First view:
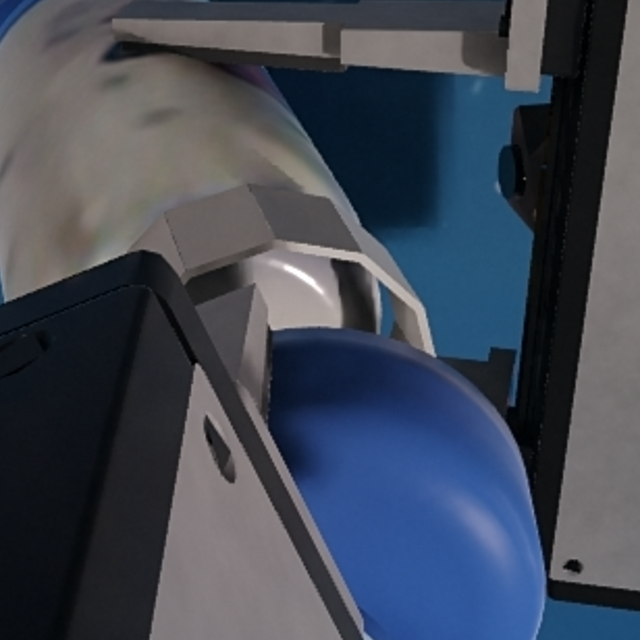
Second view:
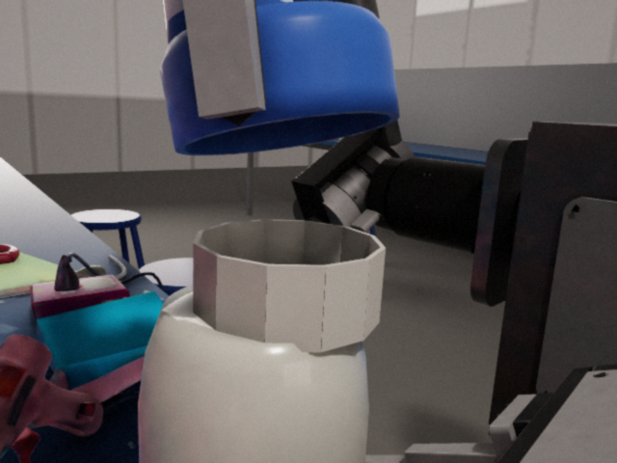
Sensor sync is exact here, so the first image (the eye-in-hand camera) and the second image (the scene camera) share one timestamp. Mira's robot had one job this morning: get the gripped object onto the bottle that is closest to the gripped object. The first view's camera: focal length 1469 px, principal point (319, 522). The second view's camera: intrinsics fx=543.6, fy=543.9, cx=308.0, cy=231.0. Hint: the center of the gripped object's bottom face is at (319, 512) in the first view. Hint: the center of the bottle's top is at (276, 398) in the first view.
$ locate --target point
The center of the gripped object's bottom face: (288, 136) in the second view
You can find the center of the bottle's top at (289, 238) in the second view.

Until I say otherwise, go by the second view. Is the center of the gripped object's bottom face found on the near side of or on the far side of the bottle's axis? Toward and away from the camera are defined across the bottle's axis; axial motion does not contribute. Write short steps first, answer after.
The second view: leading end at (288, 136), bottle at (289, 238)
The first view: leading end at (319, 512), bottle at (276, 398)
Let g be the gap along the axis, d the offset away from the second view's camera, and s the offset to the right in the second view
s ≈ -1.5 mm
In the second view it looks 27.6 mm out along the axis: 0.97 g + 0.24 d = 27.6
In the first view it looks 17.5 mm out along the axis: 0.54 g - 0.78 d - 0.31 s = 17.5
Solving: g = 28.9 mm, d = -1.8 mm
=> Near side
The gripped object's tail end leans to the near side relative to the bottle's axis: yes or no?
No
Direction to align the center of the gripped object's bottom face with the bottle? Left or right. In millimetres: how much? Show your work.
Leading end at (288, 136), bottle at (289, 238)
Gap along the axis ≈ 29.0 mm
Pushed straight on, it lands at (284, 240)
Its miss has a component of 5.2 px left
Scale that way ≈ 3.53 px/mm
Offset = 5.2 / 3.53 = 1.5 mm
=> 1.5 mm right
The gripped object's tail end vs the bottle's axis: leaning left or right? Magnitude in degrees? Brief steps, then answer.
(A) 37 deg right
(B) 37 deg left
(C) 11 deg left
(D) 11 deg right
Leading end at (288, 136)
30 mm back along its center line: (270, 23)
If it were straight, that would be at (292, 17)
The difference has a component of 22.2 px left
At about 3.83 px/mm, that's 22.2 / 3.83 = 5.8 mm
Its tail end leans asin(5.8 / 30) = 11° that way, so its leading end points right
=> C
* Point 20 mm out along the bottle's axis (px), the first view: (304, 465)
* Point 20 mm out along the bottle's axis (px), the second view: (292, 168)
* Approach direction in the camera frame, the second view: [-0.05, 0.97, 0.23]
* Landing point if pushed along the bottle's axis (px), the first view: (277, 411)
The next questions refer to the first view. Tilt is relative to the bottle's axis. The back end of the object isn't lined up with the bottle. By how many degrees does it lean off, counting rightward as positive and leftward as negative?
-14°
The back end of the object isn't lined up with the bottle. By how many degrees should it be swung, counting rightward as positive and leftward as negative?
+14°
